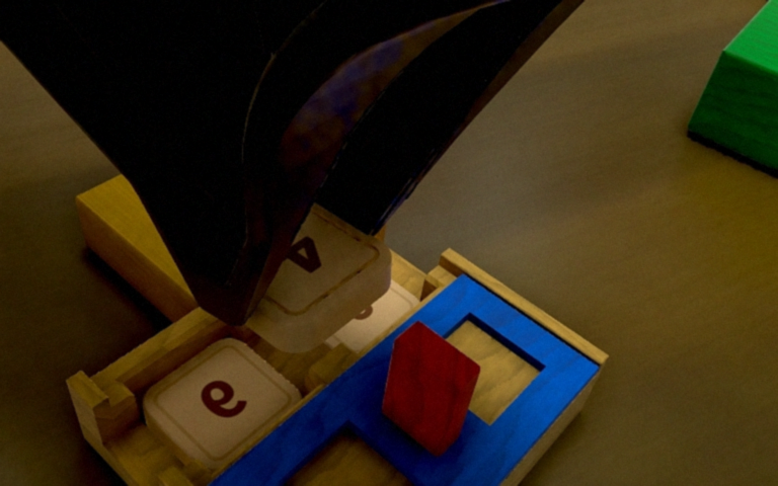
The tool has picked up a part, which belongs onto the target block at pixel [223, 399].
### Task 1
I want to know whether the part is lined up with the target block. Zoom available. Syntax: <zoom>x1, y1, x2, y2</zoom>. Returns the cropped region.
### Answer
<zoom>130, 46, 570, 486</zoom>
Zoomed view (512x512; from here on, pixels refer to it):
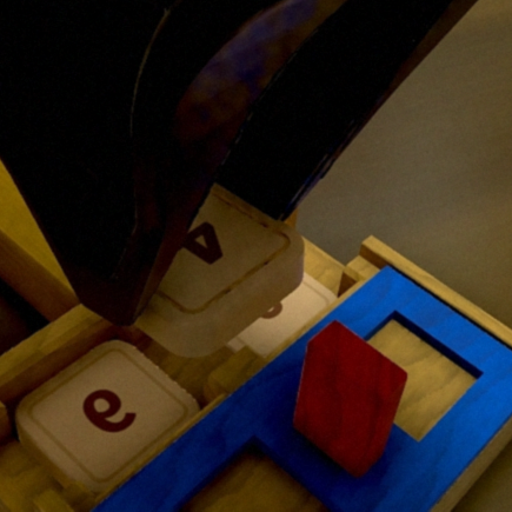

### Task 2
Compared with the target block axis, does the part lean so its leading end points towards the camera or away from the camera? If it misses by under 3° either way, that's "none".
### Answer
Towards

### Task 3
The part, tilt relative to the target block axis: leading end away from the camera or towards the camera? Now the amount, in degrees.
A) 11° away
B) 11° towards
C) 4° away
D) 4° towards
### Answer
D

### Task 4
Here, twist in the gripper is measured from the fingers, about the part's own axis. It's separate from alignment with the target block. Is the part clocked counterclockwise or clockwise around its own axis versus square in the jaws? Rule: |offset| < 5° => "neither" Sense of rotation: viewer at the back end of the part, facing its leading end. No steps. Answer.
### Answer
neither
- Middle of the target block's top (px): x=108, y=411
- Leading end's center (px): x=196, y=277
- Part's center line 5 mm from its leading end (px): x=195, y=255
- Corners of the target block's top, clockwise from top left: x=1, y=410, x=117, y=329, x=213, y=411, x=98, y=507
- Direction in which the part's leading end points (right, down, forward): [-0.03, 0.75, 0.66]
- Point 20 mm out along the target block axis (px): x=103, y=347
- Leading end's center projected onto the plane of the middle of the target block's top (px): x=191, y=411
